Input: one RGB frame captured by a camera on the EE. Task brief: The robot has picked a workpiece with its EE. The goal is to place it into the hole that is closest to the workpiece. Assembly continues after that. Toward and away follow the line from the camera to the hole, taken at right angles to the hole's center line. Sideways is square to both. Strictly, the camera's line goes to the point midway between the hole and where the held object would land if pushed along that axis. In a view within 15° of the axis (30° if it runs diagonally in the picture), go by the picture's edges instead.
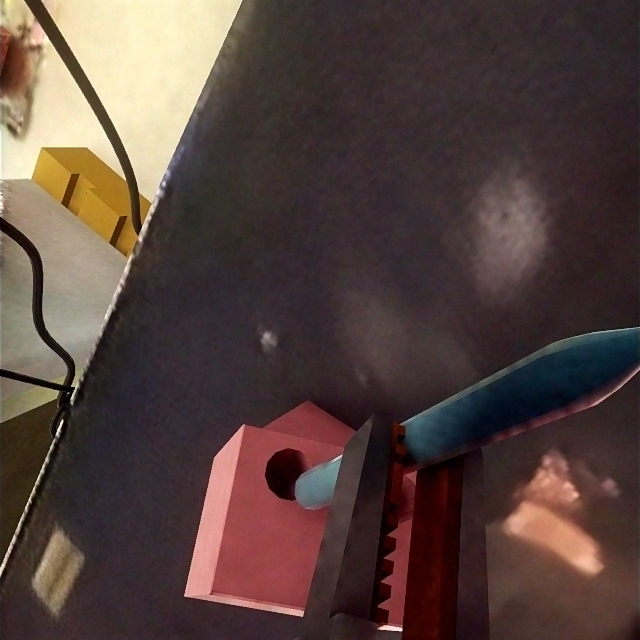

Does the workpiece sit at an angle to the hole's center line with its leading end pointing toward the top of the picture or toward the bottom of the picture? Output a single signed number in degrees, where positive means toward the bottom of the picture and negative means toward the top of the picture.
-1

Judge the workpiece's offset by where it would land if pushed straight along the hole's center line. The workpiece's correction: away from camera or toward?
Toward the camera.

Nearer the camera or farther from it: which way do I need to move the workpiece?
Nearer the camera.

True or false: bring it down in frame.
False

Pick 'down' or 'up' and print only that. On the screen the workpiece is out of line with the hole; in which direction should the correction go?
up

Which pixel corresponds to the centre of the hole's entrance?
(290, 474)

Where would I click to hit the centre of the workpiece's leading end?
(310, 491)

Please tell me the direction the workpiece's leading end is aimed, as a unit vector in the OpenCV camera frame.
[-0.31, 0.35, 0.88]

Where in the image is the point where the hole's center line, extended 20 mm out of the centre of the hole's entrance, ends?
(309, 461)

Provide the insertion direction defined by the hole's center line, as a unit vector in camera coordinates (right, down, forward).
[-0.30, 0.37, 0.88]

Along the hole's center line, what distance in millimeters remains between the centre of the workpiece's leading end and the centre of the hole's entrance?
7 mm

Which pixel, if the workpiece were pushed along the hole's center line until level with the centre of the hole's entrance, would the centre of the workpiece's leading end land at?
(304, 494)

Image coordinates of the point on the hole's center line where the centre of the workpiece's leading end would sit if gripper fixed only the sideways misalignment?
(296, 470)
